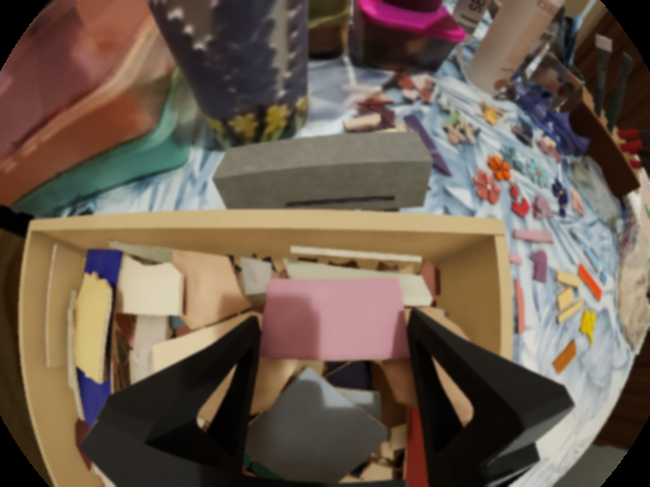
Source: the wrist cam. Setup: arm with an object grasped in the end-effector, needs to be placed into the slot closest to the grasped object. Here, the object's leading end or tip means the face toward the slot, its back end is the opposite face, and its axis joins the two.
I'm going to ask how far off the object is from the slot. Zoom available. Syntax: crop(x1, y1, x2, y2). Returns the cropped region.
crop(180, 150, 440, 410)
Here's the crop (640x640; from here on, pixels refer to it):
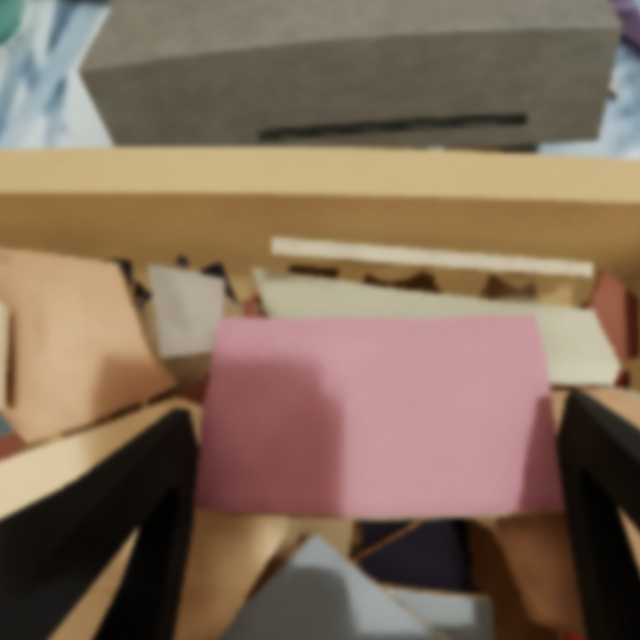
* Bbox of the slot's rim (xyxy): [255, 113, 527, 141]

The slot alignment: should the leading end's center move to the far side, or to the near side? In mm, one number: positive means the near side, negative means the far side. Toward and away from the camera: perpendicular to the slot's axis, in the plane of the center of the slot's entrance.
7

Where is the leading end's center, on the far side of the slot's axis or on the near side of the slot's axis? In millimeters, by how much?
7 mm to the far side
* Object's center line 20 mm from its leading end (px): (376,408)
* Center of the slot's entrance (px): (391,126)
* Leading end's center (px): (376,320)
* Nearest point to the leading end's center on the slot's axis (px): (397,301)

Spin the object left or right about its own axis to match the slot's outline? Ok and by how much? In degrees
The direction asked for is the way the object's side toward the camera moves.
3.6 deg left
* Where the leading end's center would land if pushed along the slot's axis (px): (374,147)
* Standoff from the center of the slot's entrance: 53 mm
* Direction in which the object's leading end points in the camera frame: [0.01, -0.79, 0.61]

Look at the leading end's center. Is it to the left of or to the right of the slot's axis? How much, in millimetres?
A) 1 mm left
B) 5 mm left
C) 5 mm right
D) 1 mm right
B

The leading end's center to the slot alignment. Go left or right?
Right
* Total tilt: 1.1 deg
